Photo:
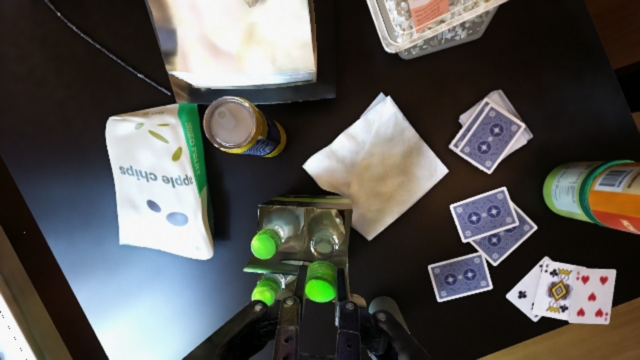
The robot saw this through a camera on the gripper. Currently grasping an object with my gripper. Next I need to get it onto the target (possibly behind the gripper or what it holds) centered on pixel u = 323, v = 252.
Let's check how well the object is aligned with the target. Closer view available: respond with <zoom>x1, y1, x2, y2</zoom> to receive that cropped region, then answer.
<zoom>280, 220, 380, 320</zoom>
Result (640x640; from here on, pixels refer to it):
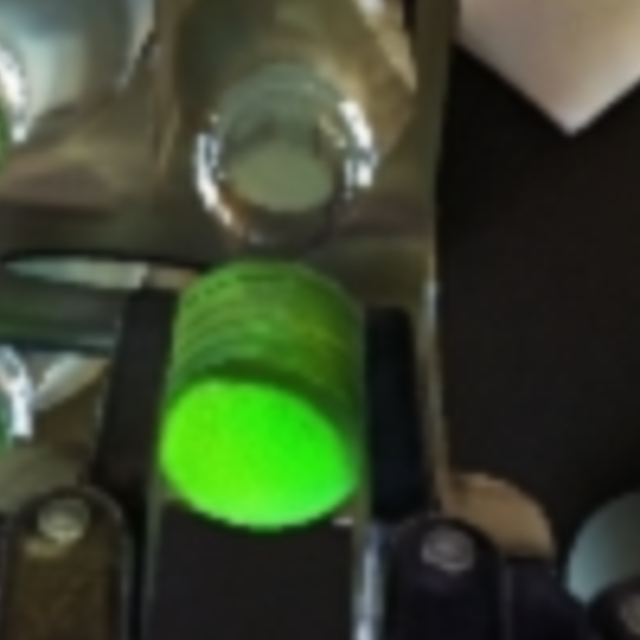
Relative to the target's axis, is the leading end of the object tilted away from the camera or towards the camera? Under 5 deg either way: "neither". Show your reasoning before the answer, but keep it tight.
If it were straight, the object would be seen about 26° from end-on
It's seen about 41° from end-on
Its rear end leans 41 - 26 = 15° away from the camera, so its leading end points towards the camera
So: towards
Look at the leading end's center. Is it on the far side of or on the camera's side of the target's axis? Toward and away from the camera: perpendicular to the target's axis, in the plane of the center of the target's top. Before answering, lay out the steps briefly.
Leading end at [266, 341], target at [278, 207]
Gap along the axis ≈ 29.9 mm
Pushed straight on, it lands at [276, 247]
Its miss has a component of 39.4 px away from the camera
Scale that way ≈ 6.63 px/mm
Offset = 39.4 / 6.63 = 5.9 mm
So: far side
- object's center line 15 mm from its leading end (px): [262, 431]
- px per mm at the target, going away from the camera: 6.6
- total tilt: 15 deg
